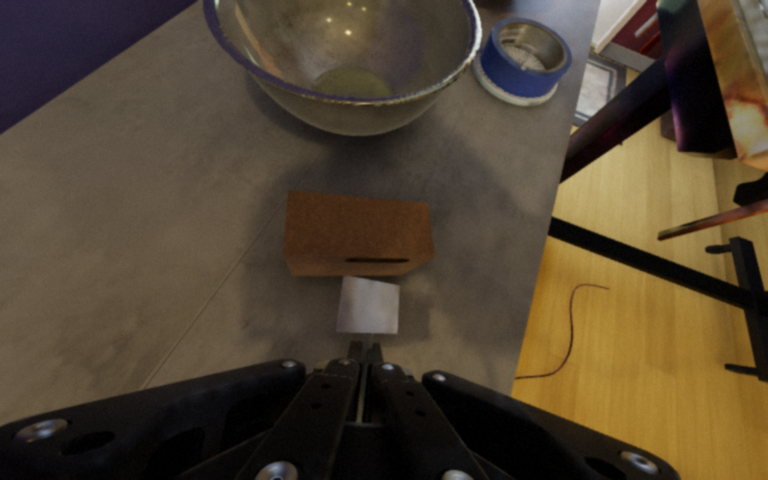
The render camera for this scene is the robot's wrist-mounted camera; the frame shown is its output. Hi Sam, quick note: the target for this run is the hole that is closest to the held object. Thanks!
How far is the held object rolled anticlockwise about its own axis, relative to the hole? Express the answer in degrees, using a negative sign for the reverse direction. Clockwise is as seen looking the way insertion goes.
-24
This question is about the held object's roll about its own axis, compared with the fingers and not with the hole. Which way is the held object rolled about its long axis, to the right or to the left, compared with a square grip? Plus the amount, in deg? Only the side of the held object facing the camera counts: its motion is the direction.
34 degrees right
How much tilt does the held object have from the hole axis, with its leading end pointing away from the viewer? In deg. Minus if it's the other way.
0
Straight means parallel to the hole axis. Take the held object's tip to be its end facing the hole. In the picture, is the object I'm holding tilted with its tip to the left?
No
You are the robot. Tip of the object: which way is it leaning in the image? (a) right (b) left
a
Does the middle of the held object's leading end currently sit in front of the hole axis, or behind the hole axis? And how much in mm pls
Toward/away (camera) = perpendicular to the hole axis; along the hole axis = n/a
Hard to tell from this view: somewhere between 4 mm in front and 7 mm behind. A closer look or another angle would help.
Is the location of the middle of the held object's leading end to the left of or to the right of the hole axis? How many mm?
3 mm left
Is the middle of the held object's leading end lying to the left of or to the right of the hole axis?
left
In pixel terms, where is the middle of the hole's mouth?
(378, 260)
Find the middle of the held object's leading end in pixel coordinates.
(373, 281)
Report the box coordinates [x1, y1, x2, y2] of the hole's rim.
[344, 258, 409, 262]
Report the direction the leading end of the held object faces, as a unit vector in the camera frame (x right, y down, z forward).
[0.07, -0.95, 0.31]
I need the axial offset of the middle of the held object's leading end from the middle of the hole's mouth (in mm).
12
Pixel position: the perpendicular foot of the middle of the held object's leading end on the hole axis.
(379, 281)
